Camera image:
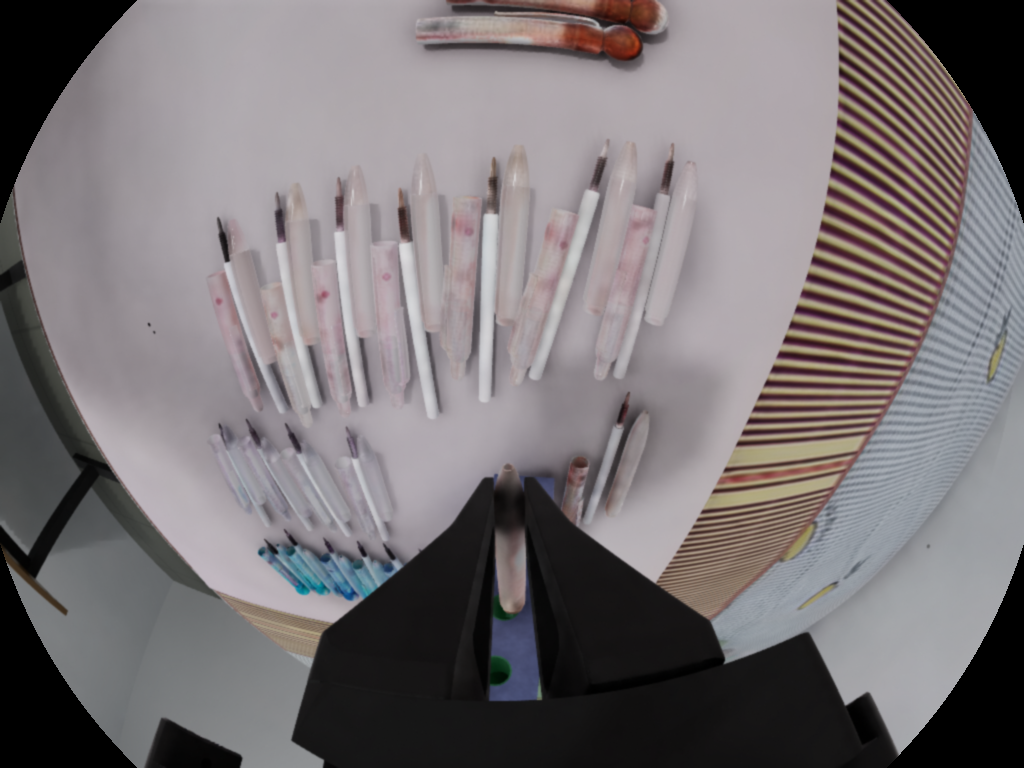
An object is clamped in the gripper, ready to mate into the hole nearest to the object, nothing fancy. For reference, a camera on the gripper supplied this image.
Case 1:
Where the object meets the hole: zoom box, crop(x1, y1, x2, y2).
crop(450, 540, 550, 640)
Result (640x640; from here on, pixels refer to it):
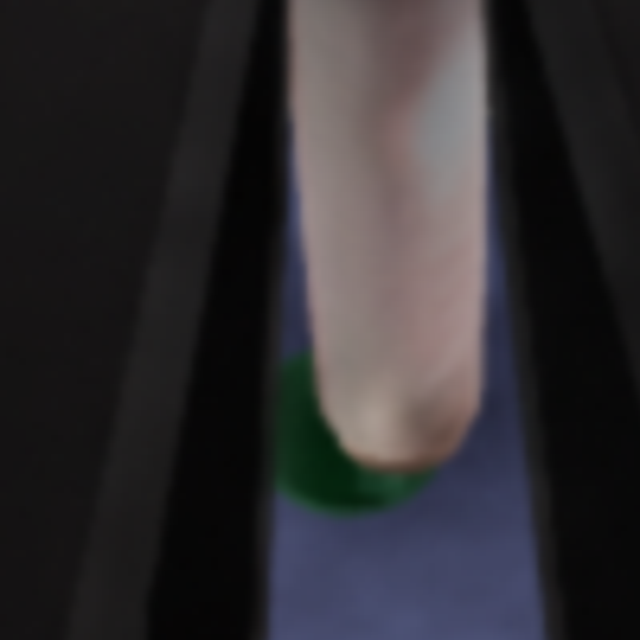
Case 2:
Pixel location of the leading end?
[400, 418]
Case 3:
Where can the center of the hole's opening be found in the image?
[349, 427]
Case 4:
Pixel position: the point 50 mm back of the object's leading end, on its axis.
[386, 18]
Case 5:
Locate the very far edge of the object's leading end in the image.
[396, 363]
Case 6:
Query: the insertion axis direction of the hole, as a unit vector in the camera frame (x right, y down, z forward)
[0.02, 0.83, 0.55]
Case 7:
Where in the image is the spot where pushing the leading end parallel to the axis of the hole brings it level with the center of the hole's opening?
[401, 424]
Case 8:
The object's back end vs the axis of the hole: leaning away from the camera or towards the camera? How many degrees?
away, 4.2°
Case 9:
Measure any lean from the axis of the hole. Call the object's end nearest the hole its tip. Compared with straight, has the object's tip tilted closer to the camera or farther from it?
Closer to the camera.
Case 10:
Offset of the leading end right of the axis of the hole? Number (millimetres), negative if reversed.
+3.6
